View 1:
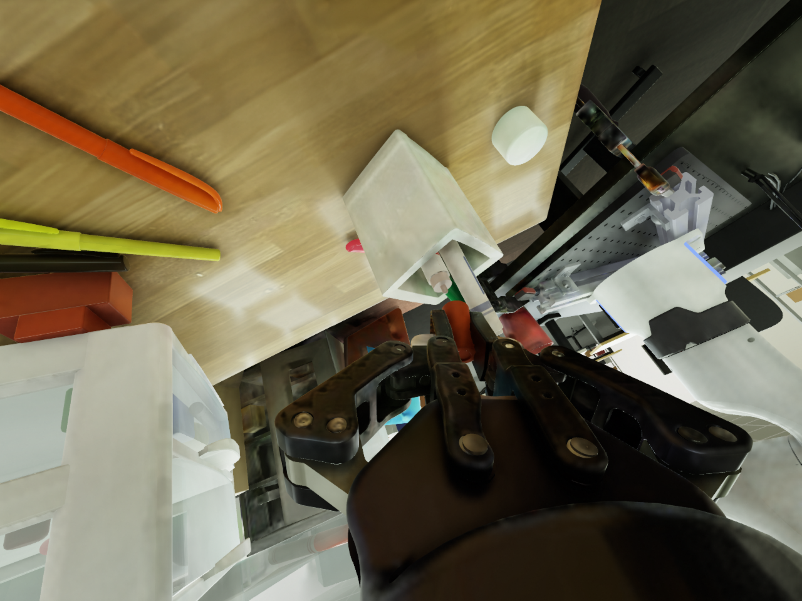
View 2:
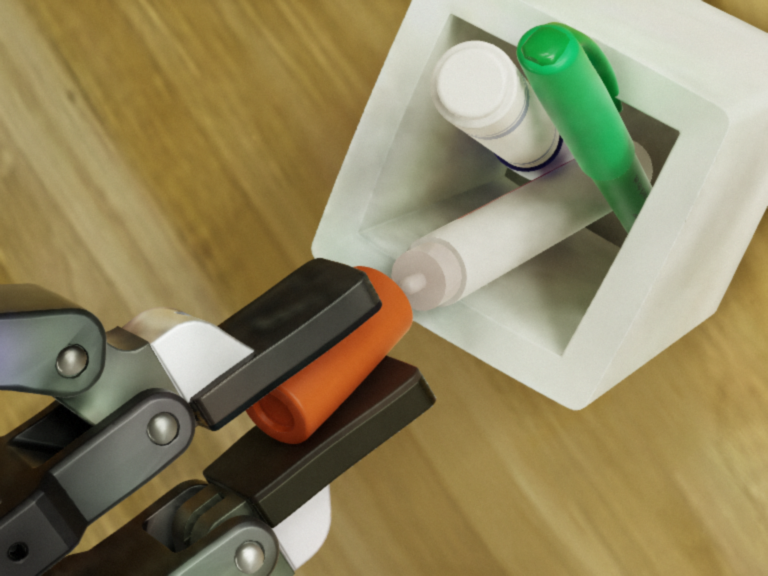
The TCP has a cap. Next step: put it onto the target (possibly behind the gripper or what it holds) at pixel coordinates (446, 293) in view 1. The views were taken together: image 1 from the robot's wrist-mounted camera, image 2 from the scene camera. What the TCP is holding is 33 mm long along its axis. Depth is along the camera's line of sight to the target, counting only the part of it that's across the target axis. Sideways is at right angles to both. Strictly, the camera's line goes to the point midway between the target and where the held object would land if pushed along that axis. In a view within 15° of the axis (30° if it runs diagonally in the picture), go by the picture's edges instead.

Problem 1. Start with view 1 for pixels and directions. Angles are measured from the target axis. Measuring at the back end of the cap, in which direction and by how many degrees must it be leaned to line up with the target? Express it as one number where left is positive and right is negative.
-12°
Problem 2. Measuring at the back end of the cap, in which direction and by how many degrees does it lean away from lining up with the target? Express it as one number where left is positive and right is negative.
+12°
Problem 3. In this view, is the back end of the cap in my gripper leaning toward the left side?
Yes
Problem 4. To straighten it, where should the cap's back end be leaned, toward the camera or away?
It should be leaned away from the camera.
